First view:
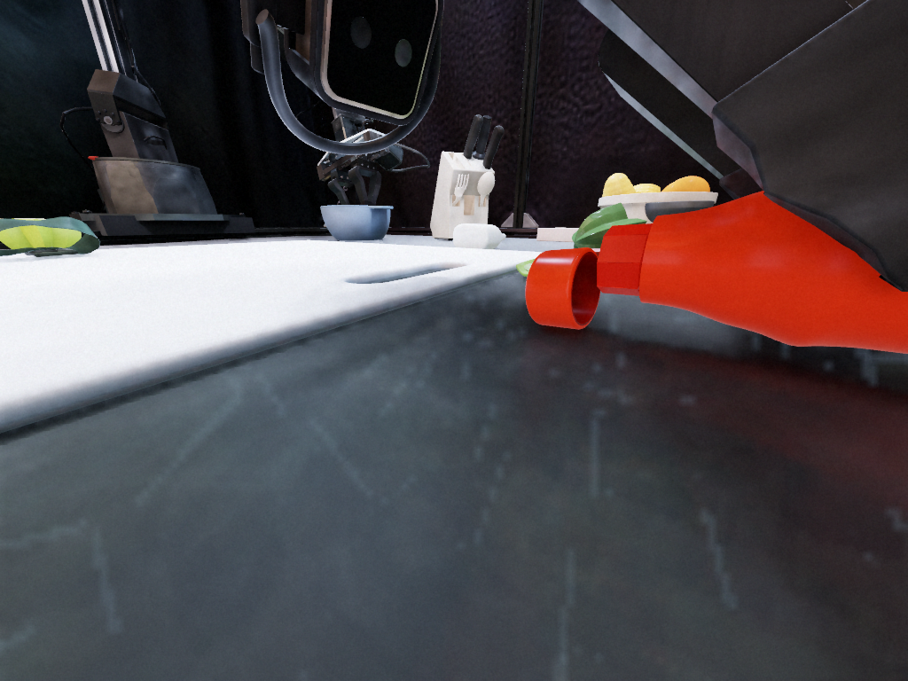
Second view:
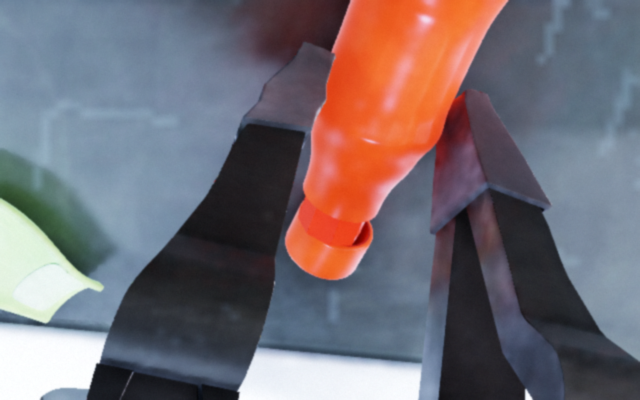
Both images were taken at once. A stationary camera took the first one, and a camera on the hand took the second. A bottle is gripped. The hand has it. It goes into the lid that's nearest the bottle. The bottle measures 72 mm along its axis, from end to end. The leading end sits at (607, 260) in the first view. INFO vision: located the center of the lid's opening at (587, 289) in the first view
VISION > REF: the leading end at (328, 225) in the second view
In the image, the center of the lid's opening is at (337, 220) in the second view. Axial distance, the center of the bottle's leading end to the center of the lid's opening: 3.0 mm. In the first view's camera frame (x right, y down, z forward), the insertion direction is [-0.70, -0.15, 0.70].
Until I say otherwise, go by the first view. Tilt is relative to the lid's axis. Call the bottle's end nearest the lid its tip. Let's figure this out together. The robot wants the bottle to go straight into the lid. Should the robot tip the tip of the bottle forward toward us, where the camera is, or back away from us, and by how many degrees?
Back away from us, 3.7 degrees.

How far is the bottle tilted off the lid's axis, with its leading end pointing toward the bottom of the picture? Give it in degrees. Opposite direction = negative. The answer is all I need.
-2.8

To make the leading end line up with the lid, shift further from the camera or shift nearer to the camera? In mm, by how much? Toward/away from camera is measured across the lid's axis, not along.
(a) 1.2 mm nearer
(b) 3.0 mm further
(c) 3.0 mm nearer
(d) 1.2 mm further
c

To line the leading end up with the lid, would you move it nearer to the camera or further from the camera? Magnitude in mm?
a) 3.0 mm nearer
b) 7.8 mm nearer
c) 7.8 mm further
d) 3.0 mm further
a

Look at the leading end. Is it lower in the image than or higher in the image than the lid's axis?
higher

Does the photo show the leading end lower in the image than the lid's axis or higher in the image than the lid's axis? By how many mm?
7.0 mm higher
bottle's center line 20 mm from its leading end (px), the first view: (715, 261)
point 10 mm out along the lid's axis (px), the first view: (632, 290)
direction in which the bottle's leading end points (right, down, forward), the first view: [-0.74, -0.19, 0.64]
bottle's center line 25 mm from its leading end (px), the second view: (364, 141)
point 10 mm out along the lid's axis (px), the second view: (353, 191)
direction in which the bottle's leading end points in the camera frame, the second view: [-0.31, 0.77, 0.55]
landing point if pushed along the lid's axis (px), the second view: (324, 233)
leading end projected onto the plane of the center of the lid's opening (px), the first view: (594, 261)
